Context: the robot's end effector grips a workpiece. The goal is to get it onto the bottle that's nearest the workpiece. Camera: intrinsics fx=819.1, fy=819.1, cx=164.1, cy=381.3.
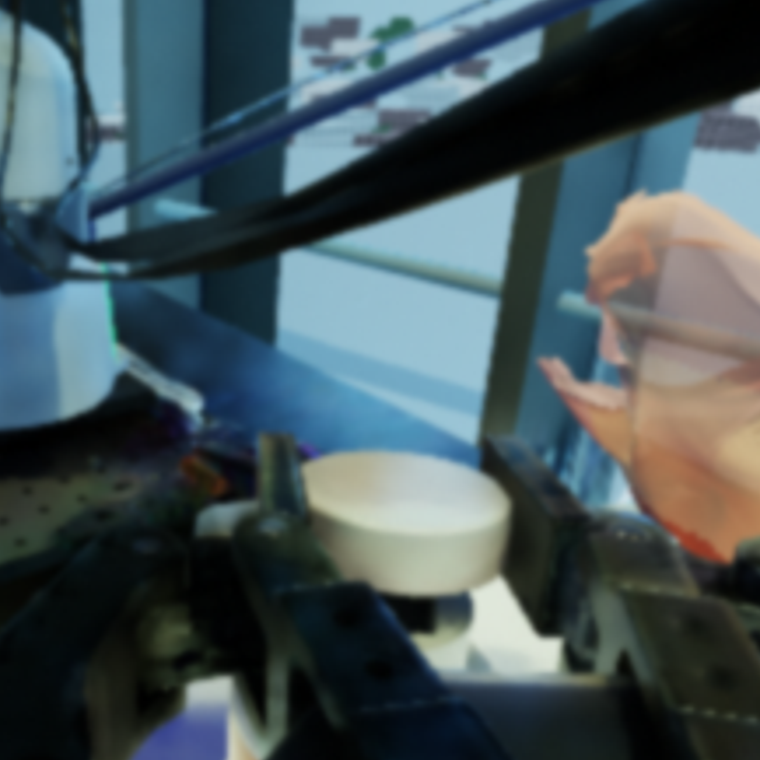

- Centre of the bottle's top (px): [380, 590]
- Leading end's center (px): [393, 544]
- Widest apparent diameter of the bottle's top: 185 px
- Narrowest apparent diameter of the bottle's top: 104 px
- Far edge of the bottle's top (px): [387, 543]
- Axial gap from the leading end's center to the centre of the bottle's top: 11.0 mm
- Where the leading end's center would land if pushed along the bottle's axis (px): [386, 592]
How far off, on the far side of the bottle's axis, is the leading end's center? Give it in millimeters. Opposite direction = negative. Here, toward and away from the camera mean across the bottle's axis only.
-0.1
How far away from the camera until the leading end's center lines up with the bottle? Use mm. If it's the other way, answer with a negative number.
0.1
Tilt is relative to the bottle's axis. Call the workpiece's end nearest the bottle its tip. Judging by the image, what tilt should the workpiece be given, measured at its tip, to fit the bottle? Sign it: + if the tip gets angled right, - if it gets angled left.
-3°
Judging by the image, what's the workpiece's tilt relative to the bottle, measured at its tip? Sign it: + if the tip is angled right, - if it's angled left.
3°
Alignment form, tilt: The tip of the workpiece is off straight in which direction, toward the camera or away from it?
The tip is off straight by 7° toward the camera.
